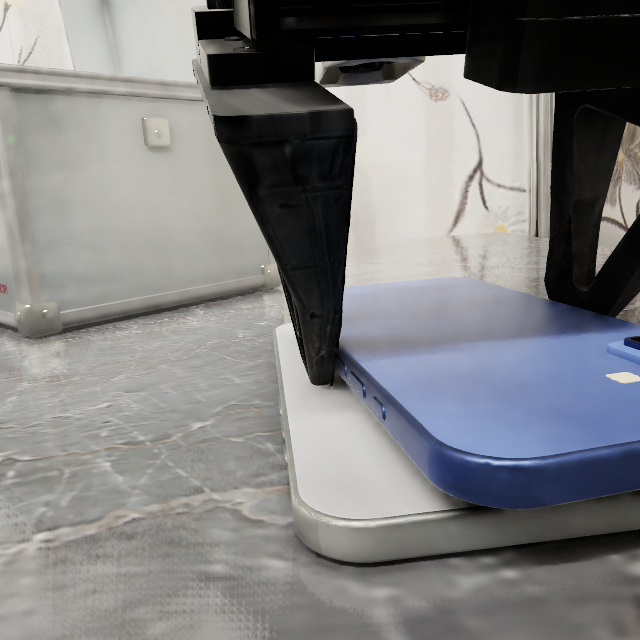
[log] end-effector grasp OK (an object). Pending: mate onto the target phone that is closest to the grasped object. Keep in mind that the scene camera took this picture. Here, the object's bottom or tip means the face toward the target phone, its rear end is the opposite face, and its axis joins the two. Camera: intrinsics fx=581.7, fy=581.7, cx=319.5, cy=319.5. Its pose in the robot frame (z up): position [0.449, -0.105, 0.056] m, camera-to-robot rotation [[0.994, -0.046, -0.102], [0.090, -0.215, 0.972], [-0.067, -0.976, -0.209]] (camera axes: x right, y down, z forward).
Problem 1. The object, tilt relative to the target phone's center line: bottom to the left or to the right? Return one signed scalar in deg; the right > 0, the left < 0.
0

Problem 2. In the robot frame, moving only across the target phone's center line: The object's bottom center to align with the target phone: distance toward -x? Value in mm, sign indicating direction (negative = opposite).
14

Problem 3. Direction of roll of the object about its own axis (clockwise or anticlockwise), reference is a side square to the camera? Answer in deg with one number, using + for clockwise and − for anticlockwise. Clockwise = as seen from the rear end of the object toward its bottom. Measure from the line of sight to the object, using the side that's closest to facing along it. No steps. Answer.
-26

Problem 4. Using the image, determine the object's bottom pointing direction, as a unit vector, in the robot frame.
[0.00, 0.01, -1.00]

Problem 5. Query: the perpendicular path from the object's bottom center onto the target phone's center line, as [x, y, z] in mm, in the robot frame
[-14.3, 6.4, 0.0]

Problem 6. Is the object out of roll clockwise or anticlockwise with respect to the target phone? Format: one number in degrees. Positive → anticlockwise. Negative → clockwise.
6

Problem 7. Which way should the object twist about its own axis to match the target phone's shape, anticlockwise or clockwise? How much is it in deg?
6° clockwise

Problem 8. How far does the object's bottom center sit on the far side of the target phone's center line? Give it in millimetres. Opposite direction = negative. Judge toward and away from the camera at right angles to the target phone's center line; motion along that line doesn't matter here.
-5

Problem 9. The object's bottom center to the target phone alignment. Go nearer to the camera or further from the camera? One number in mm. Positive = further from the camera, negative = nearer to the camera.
5

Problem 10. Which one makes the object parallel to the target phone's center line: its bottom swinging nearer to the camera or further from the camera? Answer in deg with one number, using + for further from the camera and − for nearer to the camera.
0

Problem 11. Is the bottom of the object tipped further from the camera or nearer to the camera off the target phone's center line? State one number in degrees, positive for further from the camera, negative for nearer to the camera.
0

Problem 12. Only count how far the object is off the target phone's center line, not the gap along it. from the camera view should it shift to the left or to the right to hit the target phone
to the left

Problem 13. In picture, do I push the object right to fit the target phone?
No

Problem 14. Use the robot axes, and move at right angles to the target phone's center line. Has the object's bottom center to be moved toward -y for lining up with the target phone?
no

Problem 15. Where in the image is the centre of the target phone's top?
(408, 366)

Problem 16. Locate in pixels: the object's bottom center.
(464, 350)

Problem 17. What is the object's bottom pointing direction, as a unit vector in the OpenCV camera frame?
[0.06, 0.97, 0.22]

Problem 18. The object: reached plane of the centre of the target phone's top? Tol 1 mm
no

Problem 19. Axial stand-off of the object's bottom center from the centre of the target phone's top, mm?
6 mm

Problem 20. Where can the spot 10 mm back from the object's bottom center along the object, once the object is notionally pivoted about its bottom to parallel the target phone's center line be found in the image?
(463, 313)

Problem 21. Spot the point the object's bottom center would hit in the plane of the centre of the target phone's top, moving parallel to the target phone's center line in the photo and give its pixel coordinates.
(464, 372)

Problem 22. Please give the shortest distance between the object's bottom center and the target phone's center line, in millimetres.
16
